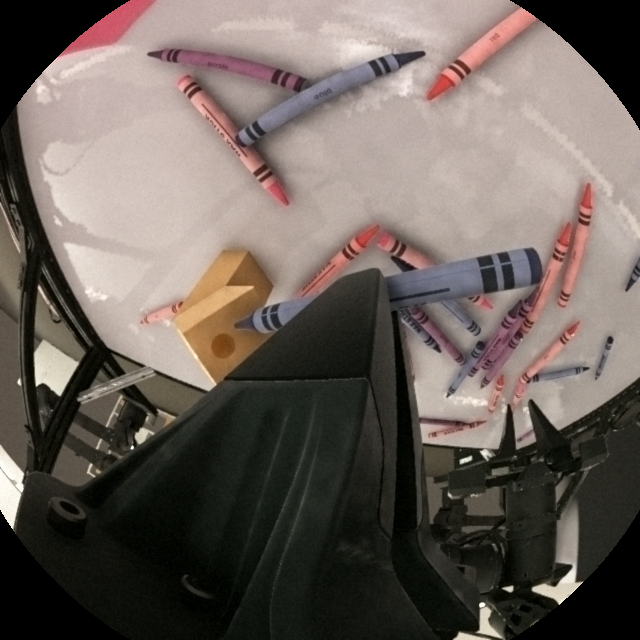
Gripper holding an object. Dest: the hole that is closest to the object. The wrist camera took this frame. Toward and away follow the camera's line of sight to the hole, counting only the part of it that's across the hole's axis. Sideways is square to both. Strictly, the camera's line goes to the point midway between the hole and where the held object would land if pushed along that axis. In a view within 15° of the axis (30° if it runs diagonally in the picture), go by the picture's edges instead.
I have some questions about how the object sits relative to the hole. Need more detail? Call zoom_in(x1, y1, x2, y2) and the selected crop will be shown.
zoom_in(190, 260, 300, 370)
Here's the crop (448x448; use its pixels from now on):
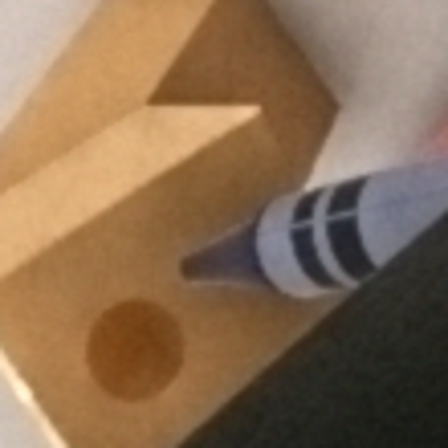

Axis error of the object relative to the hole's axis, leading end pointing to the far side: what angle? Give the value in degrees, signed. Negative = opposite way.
-8

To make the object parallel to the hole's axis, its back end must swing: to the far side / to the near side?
near side
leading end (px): (187, 269)
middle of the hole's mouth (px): (136, 351)
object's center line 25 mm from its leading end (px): (392, 224)
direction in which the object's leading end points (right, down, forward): [-0.82, 0.15, 0.55]
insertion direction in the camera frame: [-0.62, -0.12, 0.77]
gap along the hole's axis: 0.7 cm
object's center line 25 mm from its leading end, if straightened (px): (310, 320)
